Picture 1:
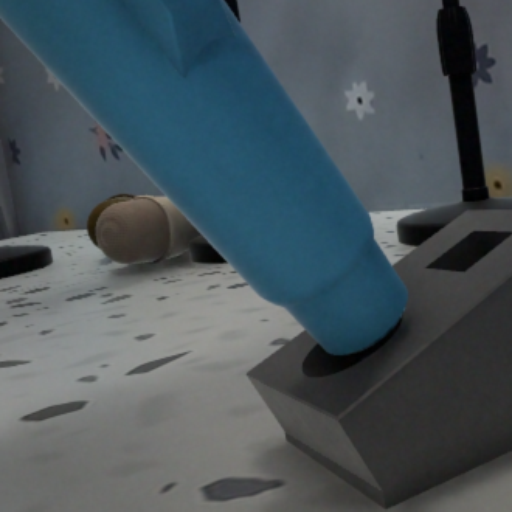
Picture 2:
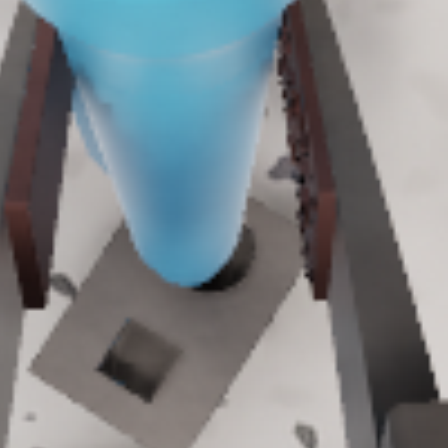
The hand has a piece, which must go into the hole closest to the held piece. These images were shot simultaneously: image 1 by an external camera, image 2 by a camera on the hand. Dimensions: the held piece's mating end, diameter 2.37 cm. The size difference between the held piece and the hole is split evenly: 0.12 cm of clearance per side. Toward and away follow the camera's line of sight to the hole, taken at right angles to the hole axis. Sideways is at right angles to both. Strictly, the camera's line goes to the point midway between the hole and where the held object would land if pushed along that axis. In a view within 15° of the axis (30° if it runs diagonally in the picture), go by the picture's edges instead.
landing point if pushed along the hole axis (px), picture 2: [187, 249]
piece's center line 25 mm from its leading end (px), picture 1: [304, 241]

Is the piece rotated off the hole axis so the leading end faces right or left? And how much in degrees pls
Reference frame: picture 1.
7° right

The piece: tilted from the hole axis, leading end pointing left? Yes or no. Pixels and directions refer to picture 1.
no
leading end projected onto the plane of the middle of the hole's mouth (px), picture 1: [376, 333]
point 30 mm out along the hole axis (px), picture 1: [287, 232]

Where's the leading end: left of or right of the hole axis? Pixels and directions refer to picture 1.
right
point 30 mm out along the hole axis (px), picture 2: [210, 240]

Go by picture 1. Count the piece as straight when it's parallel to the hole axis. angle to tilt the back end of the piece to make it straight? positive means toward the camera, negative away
-9°

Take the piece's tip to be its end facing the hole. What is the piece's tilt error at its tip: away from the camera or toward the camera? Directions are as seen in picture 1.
The tip is off by 9° away from the camera.
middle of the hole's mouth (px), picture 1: [352, 341]
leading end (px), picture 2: [187, 248]
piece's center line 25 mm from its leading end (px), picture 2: [185, 224]

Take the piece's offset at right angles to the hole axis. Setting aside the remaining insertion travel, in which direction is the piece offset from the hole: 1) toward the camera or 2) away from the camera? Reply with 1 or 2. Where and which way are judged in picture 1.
1

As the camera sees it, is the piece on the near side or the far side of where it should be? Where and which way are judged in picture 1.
the near side
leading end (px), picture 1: [368, 321]
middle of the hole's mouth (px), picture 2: [210, 247]

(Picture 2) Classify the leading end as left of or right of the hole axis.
left

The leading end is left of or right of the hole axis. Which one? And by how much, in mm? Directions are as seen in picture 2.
6.7 mm left
